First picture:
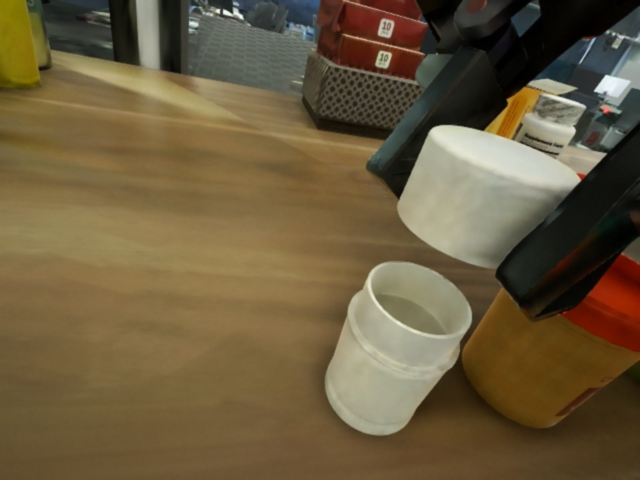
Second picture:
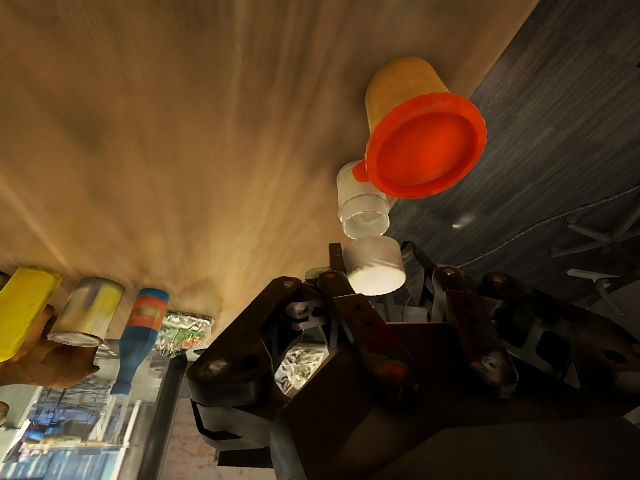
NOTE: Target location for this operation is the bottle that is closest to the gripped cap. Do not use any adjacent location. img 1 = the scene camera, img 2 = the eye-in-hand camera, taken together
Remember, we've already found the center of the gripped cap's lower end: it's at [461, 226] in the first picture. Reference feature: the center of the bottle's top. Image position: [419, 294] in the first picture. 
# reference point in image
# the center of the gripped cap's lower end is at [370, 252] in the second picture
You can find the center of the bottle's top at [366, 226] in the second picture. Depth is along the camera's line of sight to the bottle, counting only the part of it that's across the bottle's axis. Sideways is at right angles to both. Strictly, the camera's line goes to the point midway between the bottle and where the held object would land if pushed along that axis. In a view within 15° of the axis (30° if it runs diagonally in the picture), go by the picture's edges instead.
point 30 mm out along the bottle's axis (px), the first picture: [469, 200]
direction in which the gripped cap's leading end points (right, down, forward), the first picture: [-0.22, 0.80, 0.55]
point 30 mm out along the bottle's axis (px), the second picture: [372, 267]
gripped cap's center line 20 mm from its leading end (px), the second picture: [375, 283]
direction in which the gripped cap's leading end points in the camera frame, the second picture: [-0.02, -0.80, 0.60]
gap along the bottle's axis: 22.1 mm
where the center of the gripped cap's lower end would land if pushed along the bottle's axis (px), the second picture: [366, 223]
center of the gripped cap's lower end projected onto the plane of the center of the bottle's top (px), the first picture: [426, 291]

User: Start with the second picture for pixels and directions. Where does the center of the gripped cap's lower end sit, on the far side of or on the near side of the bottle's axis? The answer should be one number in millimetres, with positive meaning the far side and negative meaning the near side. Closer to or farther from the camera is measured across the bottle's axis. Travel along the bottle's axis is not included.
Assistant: -3.2

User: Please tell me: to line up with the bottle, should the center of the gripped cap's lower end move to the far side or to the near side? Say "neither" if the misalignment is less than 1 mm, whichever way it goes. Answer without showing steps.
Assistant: far side

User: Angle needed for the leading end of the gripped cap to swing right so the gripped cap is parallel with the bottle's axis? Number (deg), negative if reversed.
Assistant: 0
